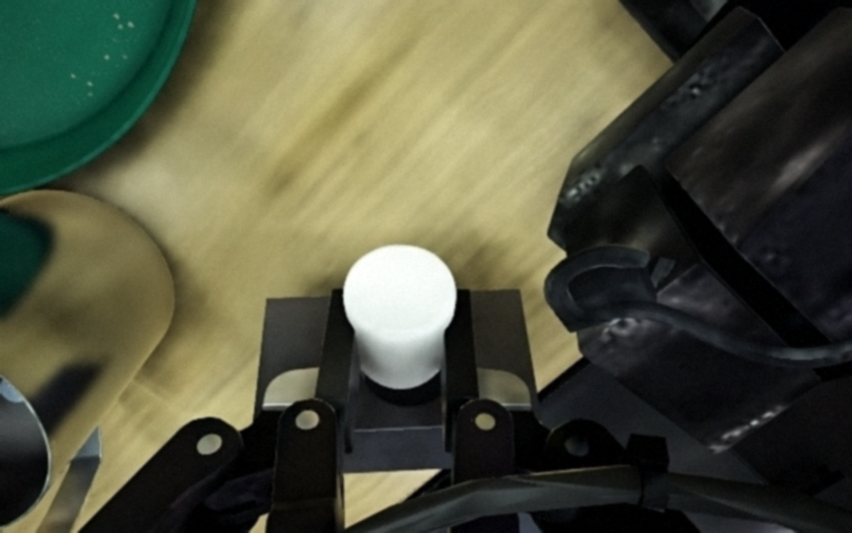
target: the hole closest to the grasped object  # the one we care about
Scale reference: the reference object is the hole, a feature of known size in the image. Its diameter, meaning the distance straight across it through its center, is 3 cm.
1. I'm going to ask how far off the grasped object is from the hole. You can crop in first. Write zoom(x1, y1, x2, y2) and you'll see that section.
zoom(320, 260, 540, 480)
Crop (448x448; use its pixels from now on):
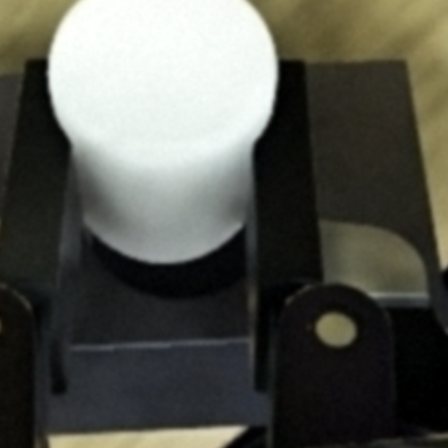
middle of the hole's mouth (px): (180, 203)
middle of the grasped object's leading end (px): (165, 179)
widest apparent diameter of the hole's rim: 201 px
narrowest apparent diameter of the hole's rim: 182 px
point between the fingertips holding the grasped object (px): (165, 114)
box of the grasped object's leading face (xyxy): [72, 99, 258, 267]
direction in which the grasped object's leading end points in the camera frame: [-0.02, 0.57, 0.82]
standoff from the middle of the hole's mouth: 11 mm
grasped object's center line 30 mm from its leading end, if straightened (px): (161, 65)
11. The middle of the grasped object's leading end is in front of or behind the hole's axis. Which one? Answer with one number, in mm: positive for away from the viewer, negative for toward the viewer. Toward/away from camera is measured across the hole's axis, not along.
-2
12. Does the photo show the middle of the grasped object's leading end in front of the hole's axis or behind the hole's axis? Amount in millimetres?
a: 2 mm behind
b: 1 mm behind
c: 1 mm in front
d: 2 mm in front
d
